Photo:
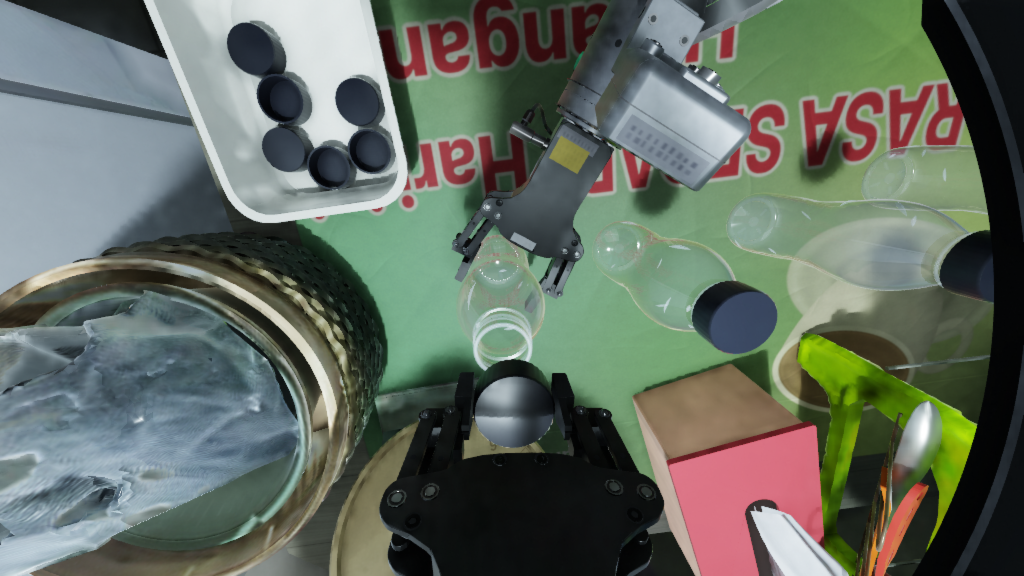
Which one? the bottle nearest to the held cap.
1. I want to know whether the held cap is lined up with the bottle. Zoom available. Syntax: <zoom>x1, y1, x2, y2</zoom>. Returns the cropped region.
<zoom>400, 280, 580, 460</zoom>
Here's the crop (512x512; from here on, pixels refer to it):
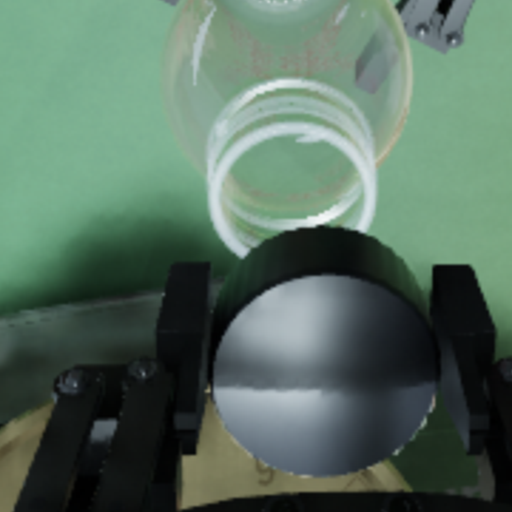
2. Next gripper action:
Tilt the held cap's back end 6.1 degrees to the far side, pivoting on its leading end. Shift the held cap 4 mm left and 17 mm to the near side. Then push it straight on.
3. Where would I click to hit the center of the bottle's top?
[293, 201]
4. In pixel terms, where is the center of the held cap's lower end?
[320, 324]
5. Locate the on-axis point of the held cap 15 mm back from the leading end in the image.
[324, 369]
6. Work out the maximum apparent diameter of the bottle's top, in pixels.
169 px
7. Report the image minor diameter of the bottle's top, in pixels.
148 px
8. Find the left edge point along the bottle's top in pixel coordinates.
[208, 208]
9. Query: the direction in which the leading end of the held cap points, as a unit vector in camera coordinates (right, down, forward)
[-0.05, -0.21, 0.98]
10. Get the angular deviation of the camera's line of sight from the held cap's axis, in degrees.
29.4 degrees
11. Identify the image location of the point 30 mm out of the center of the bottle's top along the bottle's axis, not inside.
[297, 288]
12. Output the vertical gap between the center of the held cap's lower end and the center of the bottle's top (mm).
17 mm
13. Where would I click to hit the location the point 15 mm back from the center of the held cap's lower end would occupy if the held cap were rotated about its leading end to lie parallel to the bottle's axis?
[324, 377]
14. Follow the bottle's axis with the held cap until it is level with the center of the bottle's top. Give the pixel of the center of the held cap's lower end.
[316, 275]
